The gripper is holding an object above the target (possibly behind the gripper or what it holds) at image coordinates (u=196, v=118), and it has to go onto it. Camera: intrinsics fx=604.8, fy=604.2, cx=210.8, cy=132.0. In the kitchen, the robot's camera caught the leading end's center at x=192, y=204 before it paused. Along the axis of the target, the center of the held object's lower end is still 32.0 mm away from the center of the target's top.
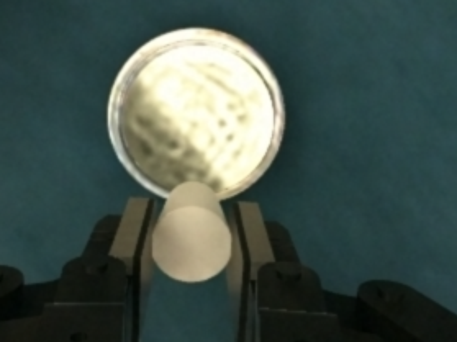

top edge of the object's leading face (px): x=192, y=180
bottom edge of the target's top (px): x=197, y=196
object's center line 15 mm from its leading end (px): x=192, y=227
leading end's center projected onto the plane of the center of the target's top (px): x=191, y=178
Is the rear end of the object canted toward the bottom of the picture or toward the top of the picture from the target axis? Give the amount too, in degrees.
7° down
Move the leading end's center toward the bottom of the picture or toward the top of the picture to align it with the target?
up
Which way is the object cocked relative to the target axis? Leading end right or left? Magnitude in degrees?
1° right
